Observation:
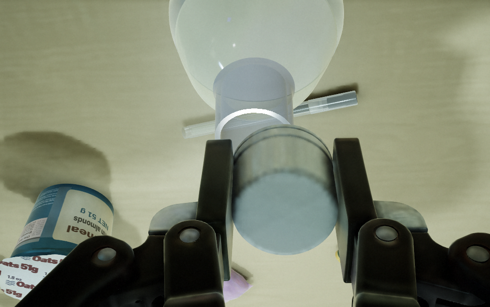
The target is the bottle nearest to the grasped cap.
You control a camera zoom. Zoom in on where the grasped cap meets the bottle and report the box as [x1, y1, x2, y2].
[170, 80, 380, 290]
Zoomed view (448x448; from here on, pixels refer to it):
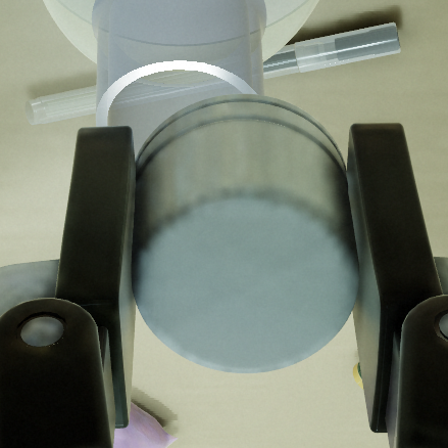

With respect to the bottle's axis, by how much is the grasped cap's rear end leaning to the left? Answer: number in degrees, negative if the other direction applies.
0

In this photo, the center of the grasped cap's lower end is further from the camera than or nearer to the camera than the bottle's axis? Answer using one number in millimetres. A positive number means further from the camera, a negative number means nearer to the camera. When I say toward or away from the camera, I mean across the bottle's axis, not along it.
+6.3

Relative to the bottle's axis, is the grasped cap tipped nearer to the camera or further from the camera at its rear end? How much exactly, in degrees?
Nearer, 18°
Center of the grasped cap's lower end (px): (237, 188)
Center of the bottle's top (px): (181, 124)
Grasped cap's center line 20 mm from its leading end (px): (240, 267)
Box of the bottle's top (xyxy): [96, 61, 267, 181]
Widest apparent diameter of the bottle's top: 172 px
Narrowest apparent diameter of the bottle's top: 120 px
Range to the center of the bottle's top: 17.4 cm
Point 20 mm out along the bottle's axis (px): (180, 231)
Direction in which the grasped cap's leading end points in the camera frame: [0.04, -0.49, 0.87]
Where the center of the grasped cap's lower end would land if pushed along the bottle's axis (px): (236, 153)
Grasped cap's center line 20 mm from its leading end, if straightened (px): (241, 301)
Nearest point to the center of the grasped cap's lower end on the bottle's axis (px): (181, 159)
